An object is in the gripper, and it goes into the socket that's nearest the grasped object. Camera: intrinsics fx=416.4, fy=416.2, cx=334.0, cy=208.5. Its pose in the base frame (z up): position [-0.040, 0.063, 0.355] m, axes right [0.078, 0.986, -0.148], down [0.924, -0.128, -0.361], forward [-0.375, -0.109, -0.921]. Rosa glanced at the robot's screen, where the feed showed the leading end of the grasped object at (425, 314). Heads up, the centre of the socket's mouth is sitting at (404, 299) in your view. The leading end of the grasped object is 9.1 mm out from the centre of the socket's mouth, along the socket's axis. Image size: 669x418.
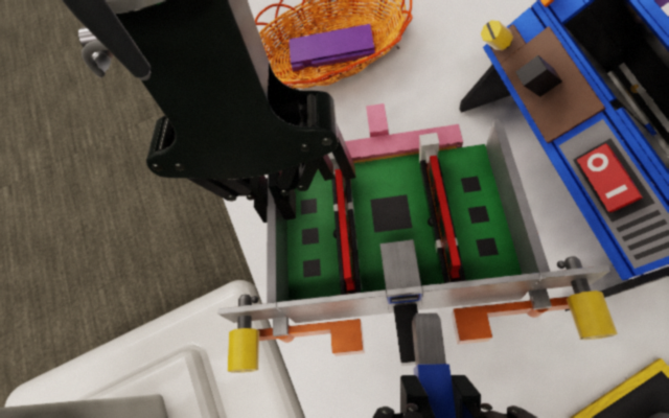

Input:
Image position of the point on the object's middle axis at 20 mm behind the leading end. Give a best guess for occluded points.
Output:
(430, 359)
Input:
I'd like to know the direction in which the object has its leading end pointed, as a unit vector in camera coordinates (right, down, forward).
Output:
[-0.01, -0.88, 0.48]
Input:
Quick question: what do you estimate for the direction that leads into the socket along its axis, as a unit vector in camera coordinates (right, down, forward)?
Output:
[-0.06, -0.89, 0.46]
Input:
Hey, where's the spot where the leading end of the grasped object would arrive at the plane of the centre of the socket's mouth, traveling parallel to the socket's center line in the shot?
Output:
(422, 295)
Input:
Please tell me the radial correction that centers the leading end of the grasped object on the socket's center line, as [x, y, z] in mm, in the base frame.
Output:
[0.2, -8.3, -2.6]
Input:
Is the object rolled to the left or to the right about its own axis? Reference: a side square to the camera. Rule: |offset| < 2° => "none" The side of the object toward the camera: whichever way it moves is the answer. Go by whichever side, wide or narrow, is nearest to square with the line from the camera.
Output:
right
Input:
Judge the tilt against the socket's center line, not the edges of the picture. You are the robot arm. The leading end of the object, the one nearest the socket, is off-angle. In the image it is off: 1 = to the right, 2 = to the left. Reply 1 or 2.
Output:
1
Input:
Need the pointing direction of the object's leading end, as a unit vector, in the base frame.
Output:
[-0.99, 0.05, -0.13]
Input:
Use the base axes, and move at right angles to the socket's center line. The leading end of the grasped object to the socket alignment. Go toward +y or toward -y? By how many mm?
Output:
8.3 mm -y
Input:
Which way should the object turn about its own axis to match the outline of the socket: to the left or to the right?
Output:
left
